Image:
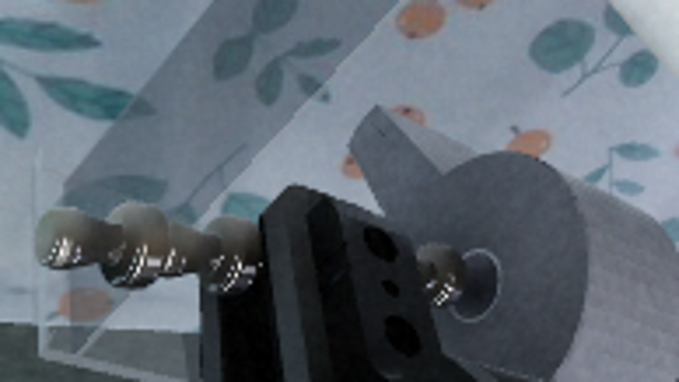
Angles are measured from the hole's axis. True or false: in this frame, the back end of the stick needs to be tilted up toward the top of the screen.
True
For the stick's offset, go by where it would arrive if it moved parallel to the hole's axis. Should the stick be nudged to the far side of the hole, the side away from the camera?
No
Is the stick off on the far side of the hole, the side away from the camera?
Yes
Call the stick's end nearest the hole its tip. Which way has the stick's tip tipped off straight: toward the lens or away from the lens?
Away from the lens, by 5.3°.
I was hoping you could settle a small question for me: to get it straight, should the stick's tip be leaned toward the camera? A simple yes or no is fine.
Yes
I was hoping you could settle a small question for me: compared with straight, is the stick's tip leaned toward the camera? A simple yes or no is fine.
No
